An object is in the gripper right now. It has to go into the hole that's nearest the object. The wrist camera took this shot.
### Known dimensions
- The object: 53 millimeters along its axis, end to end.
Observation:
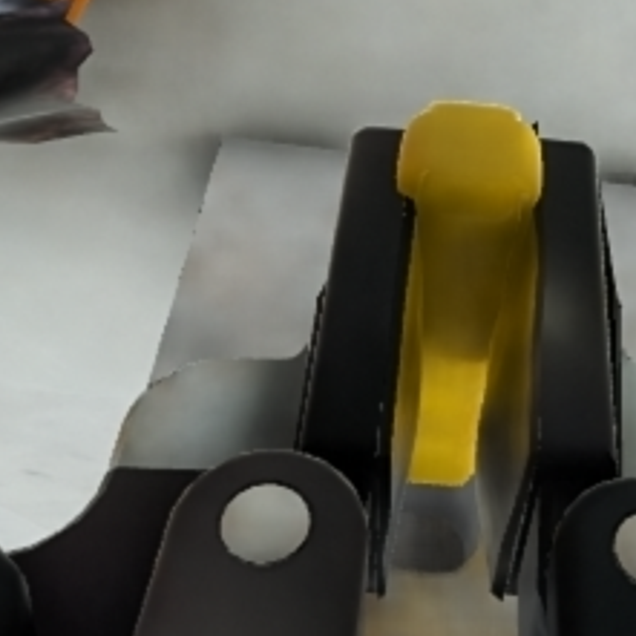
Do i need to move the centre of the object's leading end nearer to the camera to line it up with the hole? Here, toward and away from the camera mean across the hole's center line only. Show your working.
Leading end at (435, 443), hole at (423, 513)
Gap along the axis ≈ 8.6 mm
Pushed straight in, it lands at (429, 474)
Its miss has a component of 39.1 px further from the camera
Scale that way ≈ 6.99 px/mm
Offset = 39.1 / 6.99 = 5.6 mm
Answer: Yes
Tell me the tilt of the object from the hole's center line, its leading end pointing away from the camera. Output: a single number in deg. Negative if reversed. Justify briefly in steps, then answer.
If it were straight, the object would be seen about 29° from end-on
It's seen about 29° from end-on
Its tail end leans 29 - 29 = 0°
Answer: 0
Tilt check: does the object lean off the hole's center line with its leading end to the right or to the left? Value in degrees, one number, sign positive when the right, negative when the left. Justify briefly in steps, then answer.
Leading end at (435, 443)
50 mm back along its center line: (474, 164)
If it were straight, that would be at (489, 164)
The difference has a component of 15.4 px to the left
At about 11.4 px/mm, that's 15.4 / 11.4 = 1.4 mm
Its tail end leans asin(1.4 / 50) = 2° that way, so its leading end points to the right
Answer: 2
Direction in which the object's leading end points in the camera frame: [-0.11, 0.64, 0.76]
